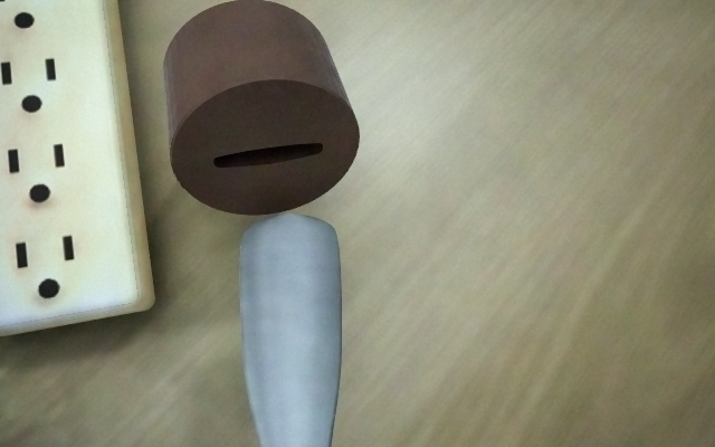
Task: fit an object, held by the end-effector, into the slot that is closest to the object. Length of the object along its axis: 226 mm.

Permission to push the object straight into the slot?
No. Tilt the object's rear end 10° right, pivoting on its leading end. Shift the object 1.4 mm left and 10.6 mm toward the camera. Then slide it straight in.
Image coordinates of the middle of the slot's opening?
(269, 156)
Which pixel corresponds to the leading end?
(290, 215)
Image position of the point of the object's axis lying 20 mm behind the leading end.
(291, 285)
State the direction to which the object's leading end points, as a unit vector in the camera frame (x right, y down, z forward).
[-0.09, -0.79, 0.61]
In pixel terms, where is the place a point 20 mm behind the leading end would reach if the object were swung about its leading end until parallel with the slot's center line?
(307, 284)
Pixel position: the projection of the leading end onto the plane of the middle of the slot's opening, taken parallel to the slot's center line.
(282, 183)
